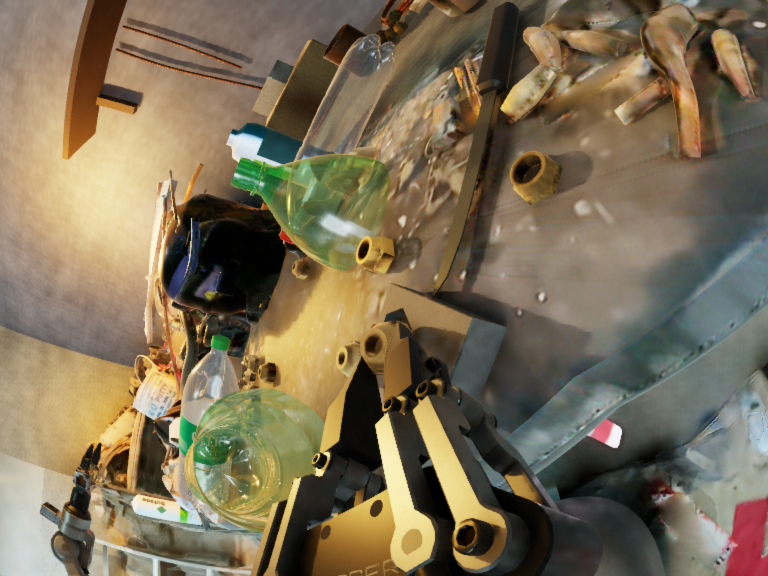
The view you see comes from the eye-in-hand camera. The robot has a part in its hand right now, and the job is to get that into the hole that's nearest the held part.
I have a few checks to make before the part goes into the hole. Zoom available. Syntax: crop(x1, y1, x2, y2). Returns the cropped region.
crop(330, 290, 480, 440)
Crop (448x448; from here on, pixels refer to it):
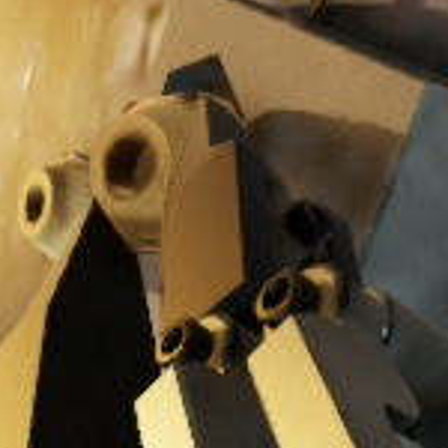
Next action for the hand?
Swing the part's rear end 18.2 deg to the far side, pivoting on its leading end. Shift the part 7.7 mm toward the top of the picture and 11.1 mm to the far side. Then push it straight in.
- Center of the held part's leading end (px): (199, 179)
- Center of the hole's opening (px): (190, 131)
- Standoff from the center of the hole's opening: 4.2 mm
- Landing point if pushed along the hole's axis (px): (219, 183)
